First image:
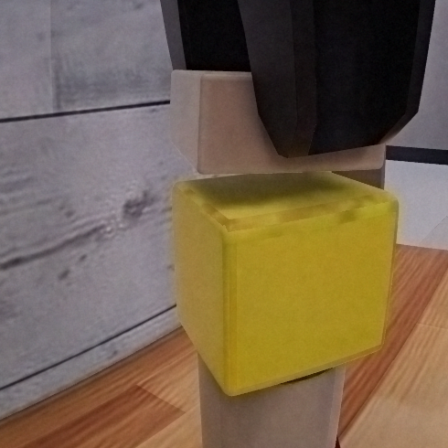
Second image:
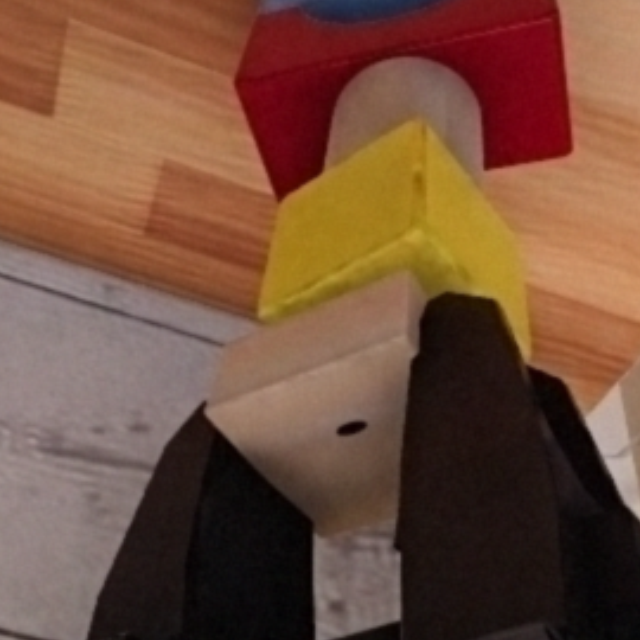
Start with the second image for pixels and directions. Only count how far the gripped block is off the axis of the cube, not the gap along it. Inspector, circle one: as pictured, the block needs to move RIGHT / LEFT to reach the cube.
Right
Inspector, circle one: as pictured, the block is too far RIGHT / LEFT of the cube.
Left
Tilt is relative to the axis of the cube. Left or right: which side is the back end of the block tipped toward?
Left
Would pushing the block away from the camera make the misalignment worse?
Yes
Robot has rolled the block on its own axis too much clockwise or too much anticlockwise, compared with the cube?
clockwise
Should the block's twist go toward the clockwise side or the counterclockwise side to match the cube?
counterclockwise
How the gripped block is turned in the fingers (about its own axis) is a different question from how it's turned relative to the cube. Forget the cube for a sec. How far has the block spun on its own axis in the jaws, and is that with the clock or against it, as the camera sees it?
6 degrees with the clock
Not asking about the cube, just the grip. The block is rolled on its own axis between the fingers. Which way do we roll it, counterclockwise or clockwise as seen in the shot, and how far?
Counterclockwise, 6°
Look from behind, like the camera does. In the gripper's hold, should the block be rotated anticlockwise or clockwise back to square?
It should be rotated anticlockwise by 6 degrees.
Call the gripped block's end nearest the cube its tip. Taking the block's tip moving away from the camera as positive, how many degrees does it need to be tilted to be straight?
-3°
